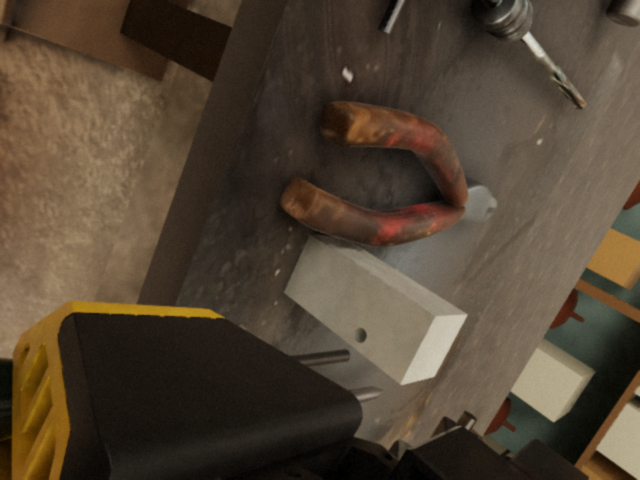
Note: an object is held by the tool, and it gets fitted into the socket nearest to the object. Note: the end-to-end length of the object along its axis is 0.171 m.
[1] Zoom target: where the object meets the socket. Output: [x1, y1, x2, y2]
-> [290, 320, 400, 430]
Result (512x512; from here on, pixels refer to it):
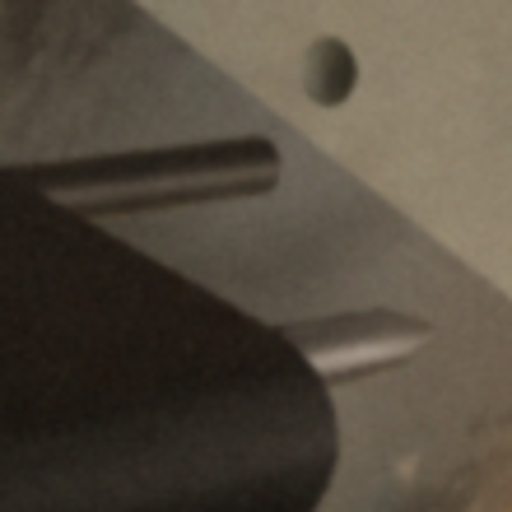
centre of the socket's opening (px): (327, 71)
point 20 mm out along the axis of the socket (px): (194, 83)

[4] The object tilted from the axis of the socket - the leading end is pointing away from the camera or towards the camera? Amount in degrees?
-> 0°
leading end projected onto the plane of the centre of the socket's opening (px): (355, 151)

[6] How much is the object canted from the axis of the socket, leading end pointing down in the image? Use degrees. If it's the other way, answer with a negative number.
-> 1
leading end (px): (261, 165)
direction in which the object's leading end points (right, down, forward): [0.62, 0.12, 0.78]

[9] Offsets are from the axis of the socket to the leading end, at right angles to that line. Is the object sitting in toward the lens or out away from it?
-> in

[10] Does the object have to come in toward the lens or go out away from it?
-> out
